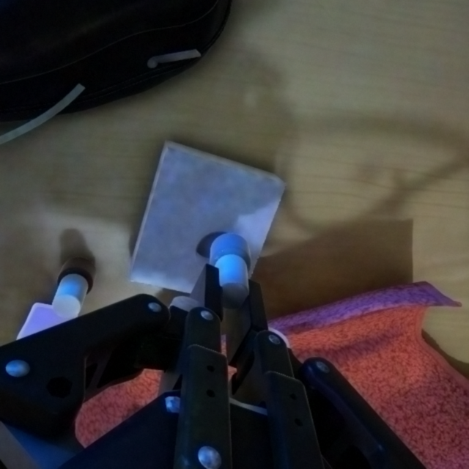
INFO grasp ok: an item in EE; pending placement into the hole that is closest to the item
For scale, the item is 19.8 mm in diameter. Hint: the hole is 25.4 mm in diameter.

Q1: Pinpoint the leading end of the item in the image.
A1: [229, 249]
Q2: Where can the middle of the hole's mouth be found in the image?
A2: [217, 252]
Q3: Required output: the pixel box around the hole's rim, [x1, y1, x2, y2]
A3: [195, 231, 239, 272]
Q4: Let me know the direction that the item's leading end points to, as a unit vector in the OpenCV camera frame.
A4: [-0.03, -0.42, 0.90]
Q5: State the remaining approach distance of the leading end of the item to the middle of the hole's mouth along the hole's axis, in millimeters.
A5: 23.9 mm
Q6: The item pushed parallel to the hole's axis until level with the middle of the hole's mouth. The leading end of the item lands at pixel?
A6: [222, 233]
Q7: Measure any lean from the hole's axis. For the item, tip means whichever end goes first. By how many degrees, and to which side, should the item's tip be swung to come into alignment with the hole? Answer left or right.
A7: 10 degrees, left
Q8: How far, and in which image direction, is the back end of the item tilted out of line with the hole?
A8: 10° to the left
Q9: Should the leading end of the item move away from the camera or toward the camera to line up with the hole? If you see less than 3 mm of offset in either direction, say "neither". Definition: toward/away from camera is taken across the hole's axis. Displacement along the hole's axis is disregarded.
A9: Away
